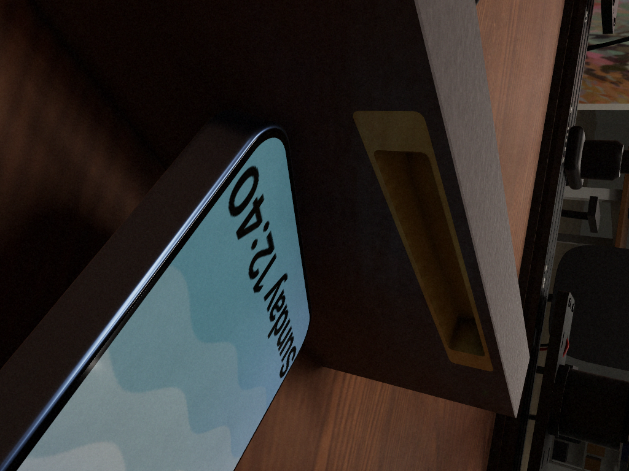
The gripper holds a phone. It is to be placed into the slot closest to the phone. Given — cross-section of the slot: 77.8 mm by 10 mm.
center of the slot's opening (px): (440, 275)
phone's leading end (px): (287, 235)
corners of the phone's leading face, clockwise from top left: (243, 103), (289, 118), (314, 317), (286, 304)
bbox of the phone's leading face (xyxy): [243, 103, 314, 317]
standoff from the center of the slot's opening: 10.7 mm
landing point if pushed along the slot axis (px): (308, 194)

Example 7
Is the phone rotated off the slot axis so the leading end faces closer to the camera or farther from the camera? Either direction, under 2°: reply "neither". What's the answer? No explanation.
neither

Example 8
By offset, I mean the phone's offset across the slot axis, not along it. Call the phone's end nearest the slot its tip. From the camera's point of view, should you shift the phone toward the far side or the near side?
The far side

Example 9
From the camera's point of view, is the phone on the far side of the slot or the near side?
The near side

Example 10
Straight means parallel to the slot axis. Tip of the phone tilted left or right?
Right

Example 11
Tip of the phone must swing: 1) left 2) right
1

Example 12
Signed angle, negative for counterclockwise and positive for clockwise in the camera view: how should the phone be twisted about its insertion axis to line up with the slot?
-17°

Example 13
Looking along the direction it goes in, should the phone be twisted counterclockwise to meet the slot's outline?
Yes.
